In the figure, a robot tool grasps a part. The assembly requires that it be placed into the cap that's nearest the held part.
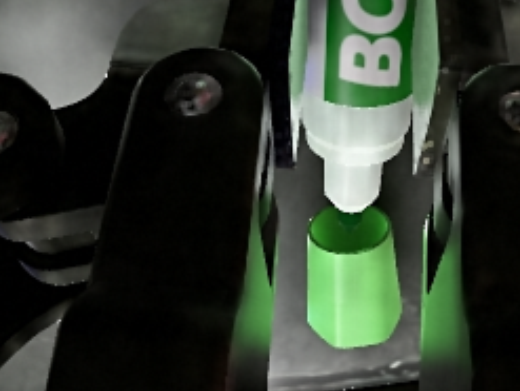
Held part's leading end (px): (349, 230)
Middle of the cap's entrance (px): (349, 227)
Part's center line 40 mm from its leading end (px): (362, 17)
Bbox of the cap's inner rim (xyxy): [310, 204, 387, 251]
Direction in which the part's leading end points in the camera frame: [-0.04, 0.91, 0.42]
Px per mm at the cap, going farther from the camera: 3.5
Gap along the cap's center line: 2 mm
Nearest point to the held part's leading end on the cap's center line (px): (348, 218)
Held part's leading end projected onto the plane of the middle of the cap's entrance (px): (349, 239)
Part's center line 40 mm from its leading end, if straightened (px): (335, 15)

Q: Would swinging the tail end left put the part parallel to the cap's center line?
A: Yes

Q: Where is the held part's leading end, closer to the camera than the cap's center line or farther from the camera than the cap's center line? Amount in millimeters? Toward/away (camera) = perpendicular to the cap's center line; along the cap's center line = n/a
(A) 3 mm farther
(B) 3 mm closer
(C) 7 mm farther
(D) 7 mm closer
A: B

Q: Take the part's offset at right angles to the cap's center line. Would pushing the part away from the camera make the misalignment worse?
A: No
